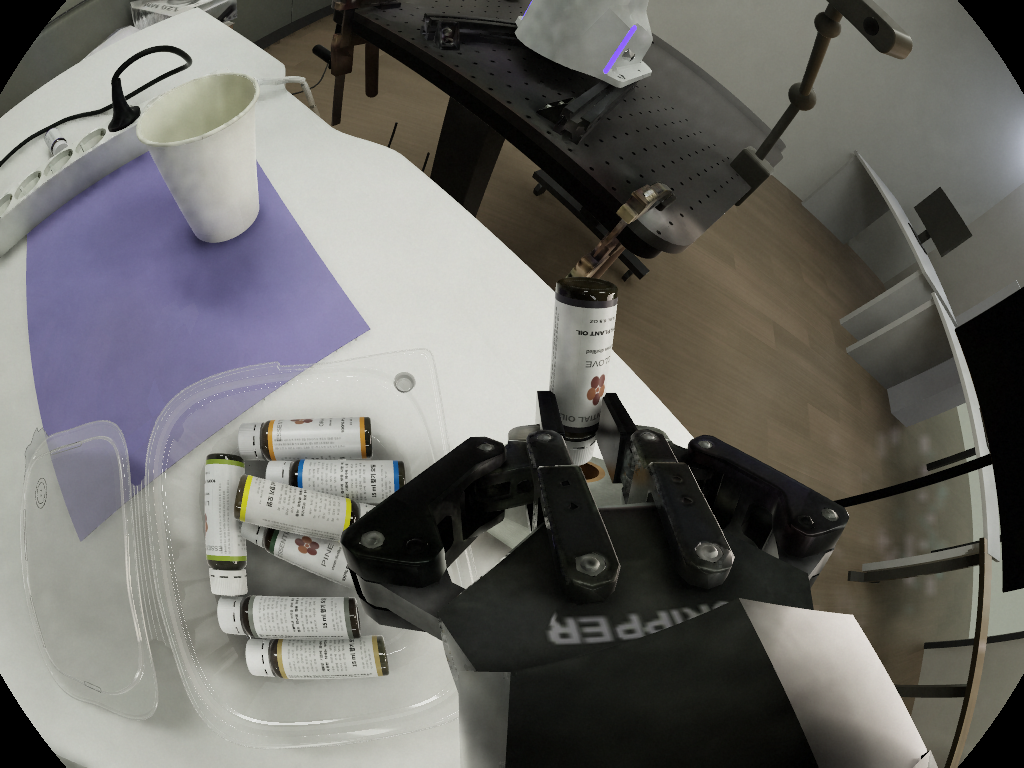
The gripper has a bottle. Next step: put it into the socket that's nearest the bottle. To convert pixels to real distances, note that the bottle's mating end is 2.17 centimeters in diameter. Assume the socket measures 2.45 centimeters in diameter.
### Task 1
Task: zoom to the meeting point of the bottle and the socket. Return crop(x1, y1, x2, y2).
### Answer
crop(440, 280, 690, 530)
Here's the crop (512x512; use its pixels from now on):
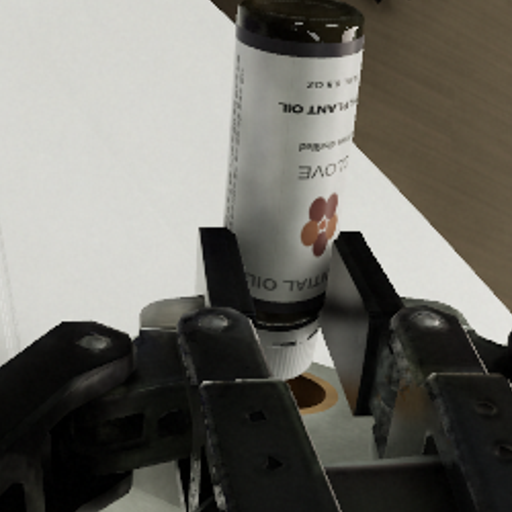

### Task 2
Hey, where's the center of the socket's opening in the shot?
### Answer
[274, 387]

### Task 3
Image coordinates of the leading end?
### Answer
[266, 353]

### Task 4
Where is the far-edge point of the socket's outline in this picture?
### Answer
[276, 369]

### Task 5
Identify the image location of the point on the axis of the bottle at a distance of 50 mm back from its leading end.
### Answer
[289, 147]

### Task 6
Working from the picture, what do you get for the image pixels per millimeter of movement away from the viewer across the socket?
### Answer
1.6

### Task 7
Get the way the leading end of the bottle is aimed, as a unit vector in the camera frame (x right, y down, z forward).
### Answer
[-0.02, 0.88, 0.47]

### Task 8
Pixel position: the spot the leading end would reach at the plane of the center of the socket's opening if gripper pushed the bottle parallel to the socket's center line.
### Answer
[260, 393]

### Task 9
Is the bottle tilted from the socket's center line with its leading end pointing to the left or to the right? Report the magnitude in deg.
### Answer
Right, 1°

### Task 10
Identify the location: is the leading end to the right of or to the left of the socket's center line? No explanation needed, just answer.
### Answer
Left

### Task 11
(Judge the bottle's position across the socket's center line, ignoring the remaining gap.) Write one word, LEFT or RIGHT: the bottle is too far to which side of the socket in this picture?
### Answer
LEFT

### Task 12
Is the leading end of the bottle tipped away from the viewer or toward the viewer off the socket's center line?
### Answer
Away

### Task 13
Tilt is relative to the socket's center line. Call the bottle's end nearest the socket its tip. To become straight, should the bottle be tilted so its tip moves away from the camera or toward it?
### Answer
It should be tilted so its tip moves toward the camera.

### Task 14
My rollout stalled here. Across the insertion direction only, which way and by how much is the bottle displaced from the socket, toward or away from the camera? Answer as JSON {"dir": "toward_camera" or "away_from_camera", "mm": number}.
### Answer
{"dir": "toward_camera", "mm": 4.8}
